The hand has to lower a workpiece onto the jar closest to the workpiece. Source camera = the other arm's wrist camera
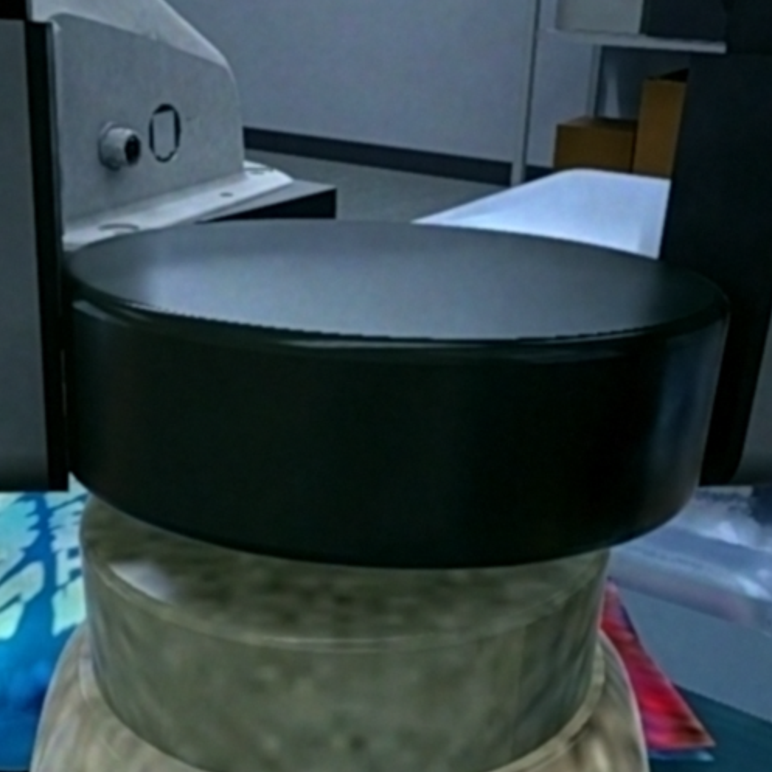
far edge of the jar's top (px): (348, 410)
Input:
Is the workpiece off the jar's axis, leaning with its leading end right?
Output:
no
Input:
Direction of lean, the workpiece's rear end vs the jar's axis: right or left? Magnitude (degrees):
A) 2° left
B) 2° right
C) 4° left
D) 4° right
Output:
B
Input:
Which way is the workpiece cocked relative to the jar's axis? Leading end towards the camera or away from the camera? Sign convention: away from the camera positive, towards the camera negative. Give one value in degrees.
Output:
-5
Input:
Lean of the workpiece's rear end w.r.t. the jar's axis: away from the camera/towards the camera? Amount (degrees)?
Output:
away, 5°
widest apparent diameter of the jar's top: 538 px
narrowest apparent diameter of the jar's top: 228 px
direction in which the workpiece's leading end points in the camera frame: [-0.04, 0.89, 0.46]
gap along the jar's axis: 7.4 mm
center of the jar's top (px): (343, 506)
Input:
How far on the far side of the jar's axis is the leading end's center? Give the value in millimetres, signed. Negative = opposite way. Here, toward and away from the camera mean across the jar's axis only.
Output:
-3.6
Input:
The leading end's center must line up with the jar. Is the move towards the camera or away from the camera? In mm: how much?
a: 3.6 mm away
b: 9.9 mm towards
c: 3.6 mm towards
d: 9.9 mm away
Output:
a
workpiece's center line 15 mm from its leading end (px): (386, 296)
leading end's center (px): (376, 453)
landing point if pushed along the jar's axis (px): (373, 522)
